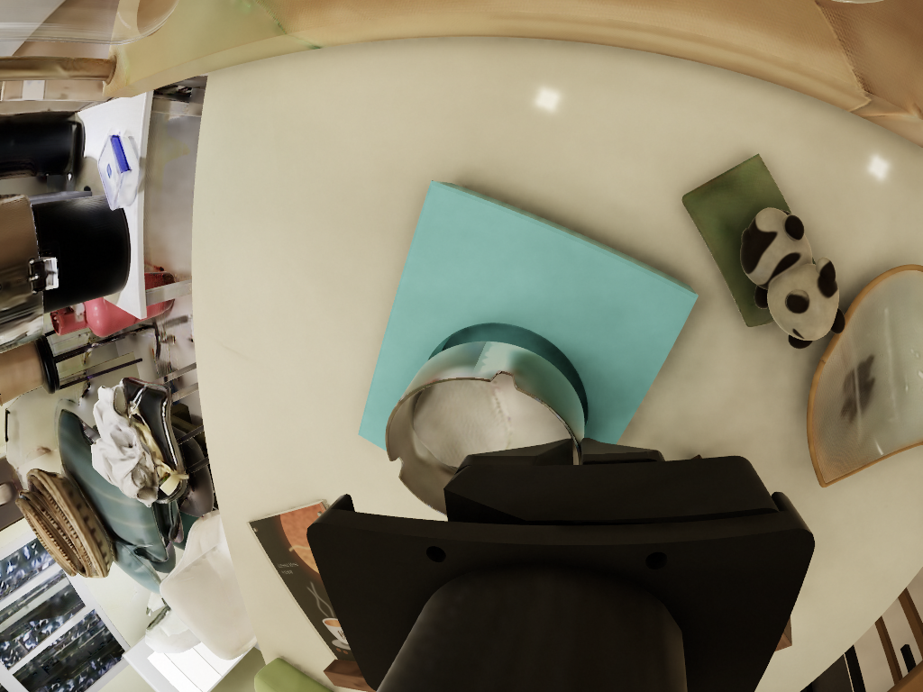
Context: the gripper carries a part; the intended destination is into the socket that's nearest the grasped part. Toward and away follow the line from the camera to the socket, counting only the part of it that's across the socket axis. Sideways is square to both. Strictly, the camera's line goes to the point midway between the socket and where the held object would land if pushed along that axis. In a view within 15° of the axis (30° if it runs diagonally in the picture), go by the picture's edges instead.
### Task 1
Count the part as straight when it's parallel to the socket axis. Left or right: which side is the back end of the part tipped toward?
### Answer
Right
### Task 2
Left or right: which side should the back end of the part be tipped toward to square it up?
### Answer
Left
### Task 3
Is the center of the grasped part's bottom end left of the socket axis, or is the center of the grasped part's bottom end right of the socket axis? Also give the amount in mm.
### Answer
0.7 mm right
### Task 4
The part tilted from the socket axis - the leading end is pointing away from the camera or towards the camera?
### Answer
towards
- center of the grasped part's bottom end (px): (494, 419)
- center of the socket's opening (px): (499, 408)
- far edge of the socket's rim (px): (461, 465)
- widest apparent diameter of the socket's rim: 175 px
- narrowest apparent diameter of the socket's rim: 152 px
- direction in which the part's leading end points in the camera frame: [0.25, -0.45, 0.86]
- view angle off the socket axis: 30 degrees
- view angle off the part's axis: 38 degrees
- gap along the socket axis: 10.2 mm
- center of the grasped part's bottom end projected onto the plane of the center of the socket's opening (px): (500, 410)
